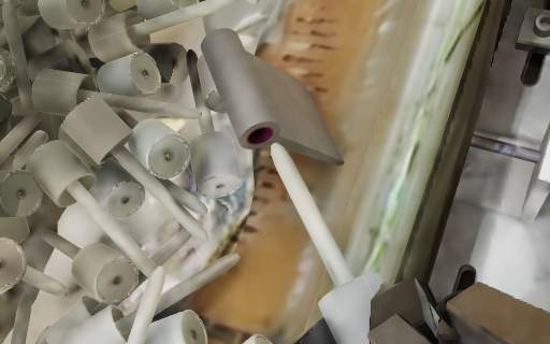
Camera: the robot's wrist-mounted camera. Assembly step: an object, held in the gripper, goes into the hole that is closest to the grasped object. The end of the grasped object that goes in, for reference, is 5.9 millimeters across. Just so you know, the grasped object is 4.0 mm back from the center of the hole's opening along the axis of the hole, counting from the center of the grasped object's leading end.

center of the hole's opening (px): [259, 135]
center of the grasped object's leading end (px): [273, 143]
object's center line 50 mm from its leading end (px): [344, 280]
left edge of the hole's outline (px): [248, 140]
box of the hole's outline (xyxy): [248, 128, 271, 143]
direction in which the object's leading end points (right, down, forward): [-0.40, -0.81, 0.43]
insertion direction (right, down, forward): [-0.35, -0.81, 0.48]
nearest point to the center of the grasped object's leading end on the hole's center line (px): [264, 145]
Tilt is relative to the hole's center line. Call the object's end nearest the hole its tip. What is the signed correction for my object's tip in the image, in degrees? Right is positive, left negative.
3°
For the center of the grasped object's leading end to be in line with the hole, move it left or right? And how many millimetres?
left, 3 mm
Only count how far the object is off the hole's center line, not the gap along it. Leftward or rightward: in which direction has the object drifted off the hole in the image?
Rightward
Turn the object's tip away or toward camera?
away
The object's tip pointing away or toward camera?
toward
